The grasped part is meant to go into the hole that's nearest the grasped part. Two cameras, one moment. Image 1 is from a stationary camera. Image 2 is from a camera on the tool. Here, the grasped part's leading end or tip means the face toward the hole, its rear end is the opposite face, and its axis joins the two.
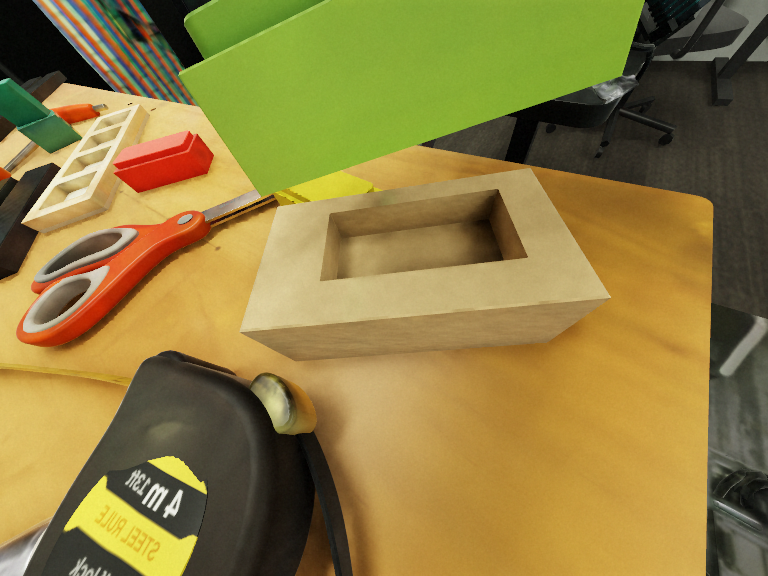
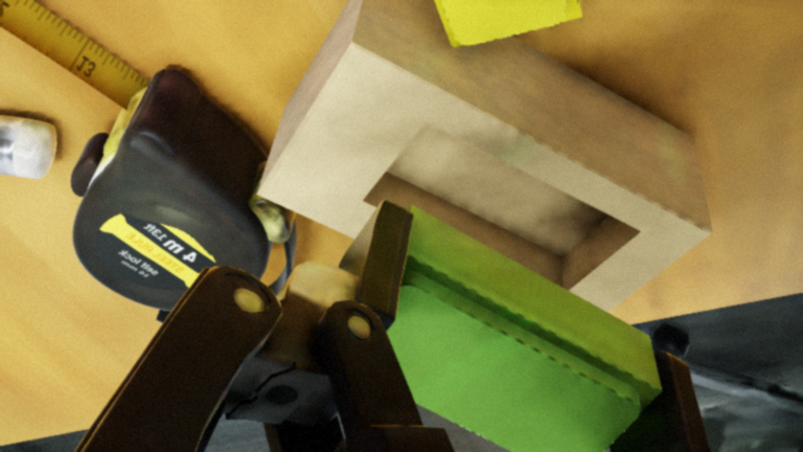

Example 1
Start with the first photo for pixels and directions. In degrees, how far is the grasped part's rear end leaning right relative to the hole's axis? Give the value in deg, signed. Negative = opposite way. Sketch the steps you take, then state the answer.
Leading end at (408, 127)
10 mm back along its center line: (397, 69)
If it were straight, that would be at (405, 69)
The difference has a component of 7.9 px left
At about 5.28 px/mm, that's 7.9 / 5.28 = 1.5 mm
Its rear end leans asin(1.5 / 10) = 9° that way, so its leading end points right
Final answer: -9
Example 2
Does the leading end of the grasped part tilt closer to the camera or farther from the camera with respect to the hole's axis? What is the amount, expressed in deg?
closer, 14 degrees
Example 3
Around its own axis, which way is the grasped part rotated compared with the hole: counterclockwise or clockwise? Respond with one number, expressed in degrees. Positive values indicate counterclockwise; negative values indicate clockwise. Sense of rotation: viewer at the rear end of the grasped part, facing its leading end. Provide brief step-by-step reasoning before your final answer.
Across its leading end, its midline runs from (284, 171) to (565, 73)
Matched to the hole, that would run from (285, 169) to (567, 73)
So it's rolled about 2° counterclockwise
Final answer: 2
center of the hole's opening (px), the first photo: (414, 232)
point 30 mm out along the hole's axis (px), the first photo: (409, 142)
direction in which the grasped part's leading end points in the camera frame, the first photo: [0.28, 0.68, 0.67]
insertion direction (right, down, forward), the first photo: [0.15, 0.51, 0.85]
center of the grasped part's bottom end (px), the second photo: (495, 318)
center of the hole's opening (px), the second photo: (500, 216)
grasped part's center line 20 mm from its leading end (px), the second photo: (494, 374)
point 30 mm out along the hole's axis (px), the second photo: (497, 307)
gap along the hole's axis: 33.3 mm
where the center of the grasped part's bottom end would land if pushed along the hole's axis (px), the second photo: (499, 216)
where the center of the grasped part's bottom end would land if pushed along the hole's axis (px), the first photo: (413, 233)
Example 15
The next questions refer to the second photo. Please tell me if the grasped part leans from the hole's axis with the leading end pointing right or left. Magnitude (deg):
left, 1 degree
